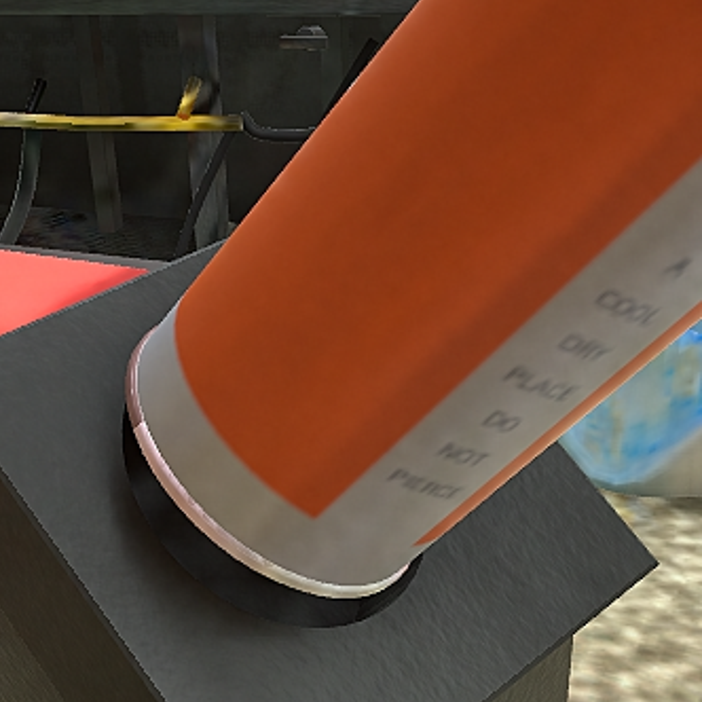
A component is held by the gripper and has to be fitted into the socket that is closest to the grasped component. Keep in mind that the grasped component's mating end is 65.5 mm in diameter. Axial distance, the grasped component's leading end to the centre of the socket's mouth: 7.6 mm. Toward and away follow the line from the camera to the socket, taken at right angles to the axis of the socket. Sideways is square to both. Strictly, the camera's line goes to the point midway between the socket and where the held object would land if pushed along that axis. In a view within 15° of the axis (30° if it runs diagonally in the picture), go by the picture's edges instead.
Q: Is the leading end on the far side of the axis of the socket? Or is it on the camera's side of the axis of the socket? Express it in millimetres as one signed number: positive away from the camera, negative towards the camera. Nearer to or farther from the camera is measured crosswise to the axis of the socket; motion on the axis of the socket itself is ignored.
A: -5.5
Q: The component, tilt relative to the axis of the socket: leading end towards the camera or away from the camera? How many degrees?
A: 13.7° towards
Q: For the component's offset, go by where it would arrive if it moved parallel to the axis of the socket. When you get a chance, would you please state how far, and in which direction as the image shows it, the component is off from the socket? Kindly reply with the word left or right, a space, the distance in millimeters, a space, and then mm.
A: left 3.3 mm
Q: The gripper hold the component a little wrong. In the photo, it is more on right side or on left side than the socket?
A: Left side
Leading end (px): (270, 453)
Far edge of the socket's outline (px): (362, 384)
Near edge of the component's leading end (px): (194, 529)
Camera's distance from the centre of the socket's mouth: 27.0 cm
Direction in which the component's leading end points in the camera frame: [-0.47, 0.59, 0.66]
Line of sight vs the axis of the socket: 42.2°
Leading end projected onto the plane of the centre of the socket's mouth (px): (252, 472)
